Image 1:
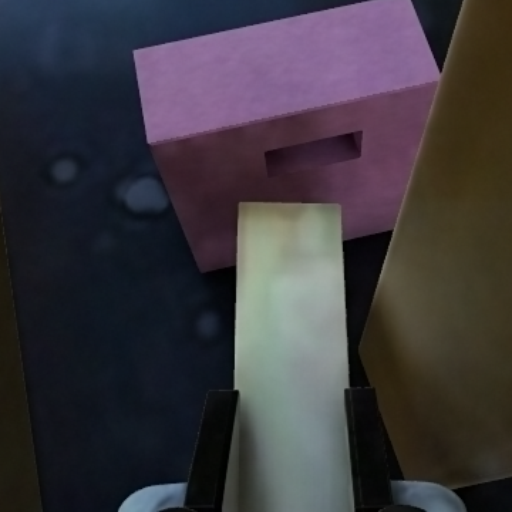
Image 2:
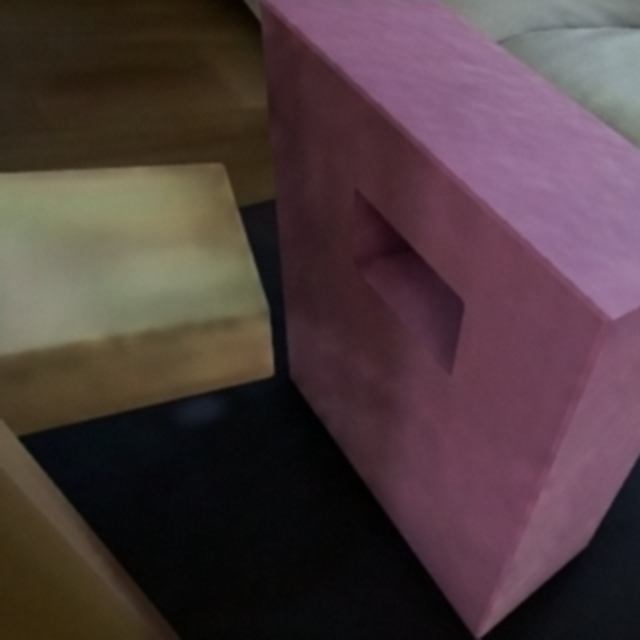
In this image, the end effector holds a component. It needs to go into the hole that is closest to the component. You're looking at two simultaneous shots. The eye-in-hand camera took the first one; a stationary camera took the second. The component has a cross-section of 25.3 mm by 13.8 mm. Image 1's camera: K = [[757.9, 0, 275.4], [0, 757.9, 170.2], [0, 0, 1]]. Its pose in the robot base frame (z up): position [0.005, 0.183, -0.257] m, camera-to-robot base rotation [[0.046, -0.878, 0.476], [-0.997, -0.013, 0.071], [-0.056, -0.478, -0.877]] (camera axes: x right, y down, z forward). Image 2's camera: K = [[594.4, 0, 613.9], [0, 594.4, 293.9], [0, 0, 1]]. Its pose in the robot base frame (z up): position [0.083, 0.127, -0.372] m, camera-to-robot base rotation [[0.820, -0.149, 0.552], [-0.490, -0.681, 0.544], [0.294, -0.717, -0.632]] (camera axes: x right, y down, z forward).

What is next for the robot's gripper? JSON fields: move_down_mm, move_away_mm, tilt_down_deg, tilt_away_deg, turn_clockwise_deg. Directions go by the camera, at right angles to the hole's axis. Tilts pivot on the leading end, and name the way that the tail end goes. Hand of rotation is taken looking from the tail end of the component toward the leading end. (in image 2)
{"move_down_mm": 7.4, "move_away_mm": -7.5, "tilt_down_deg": 9, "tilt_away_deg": -9, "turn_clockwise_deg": -6}
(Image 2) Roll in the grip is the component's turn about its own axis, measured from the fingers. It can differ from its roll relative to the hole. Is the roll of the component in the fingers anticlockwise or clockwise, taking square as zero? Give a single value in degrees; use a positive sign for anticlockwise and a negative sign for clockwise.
-6
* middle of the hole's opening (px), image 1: [314, 154]
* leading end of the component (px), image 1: [287, 214]
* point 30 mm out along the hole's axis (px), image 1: [343, 258]
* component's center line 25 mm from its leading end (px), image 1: [289, 309]
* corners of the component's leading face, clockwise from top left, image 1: [238, 201], [340, 202], [334, 226], [237, 224]
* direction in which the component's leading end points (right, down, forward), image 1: [0.00, -0.88, 0.48]
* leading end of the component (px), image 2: [249, 267]
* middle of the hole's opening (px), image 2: [402, 281]
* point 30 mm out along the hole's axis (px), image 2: [138, 370]
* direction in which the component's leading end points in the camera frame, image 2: [0.79, -0.18, 0.58]
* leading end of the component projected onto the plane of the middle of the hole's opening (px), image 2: [362, 237]
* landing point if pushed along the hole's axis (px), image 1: [275, 163]
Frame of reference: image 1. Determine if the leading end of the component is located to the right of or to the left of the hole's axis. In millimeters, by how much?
left, 10.5 mm
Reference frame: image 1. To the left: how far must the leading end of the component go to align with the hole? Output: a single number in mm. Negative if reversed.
-10.5
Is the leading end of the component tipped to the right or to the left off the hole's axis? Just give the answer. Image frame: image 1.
right
